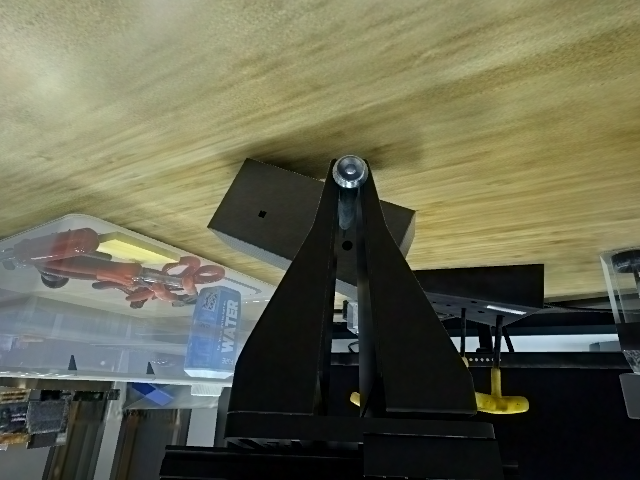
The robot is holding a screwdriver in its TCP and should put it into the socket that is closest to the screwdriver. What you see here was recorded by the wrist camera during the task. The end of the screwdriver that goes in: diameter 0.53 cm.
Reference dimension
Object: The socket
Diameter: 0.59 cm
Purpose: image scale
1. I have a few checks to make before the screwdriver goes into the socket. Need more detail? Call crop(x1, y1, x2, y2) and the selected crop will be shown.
crop(290, 170, 390, 270)
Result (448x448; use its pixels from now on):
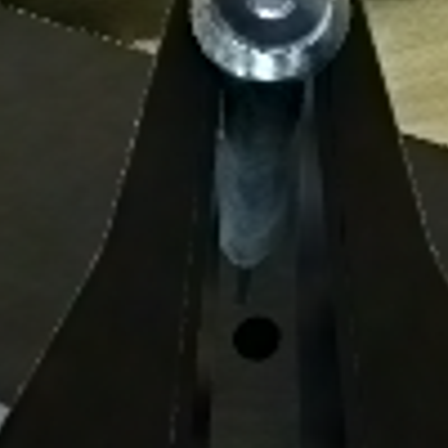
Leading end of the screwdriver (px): [239, 306]
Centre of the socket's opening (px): [256, 338]
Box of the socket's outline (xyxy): [233, 316, 280, 360]
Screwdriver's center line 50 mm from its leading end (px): [253, 175]
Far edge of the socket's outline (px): [248, 317]
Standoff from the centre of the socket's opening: 0.0112 m
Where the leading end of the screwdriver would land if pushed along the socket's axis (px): [253, 340]
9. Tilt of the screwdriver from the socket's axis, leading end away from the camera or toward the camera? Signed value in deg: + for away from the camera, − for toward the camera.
11
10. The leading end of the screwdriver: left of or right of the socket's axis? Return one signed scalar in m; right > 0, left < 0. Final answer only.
-0.0005
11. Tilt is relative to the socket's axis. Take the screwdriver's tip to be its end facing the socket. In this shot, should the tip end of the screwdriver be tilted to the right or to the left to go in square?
It should be tilted to the right.
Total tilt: 13°
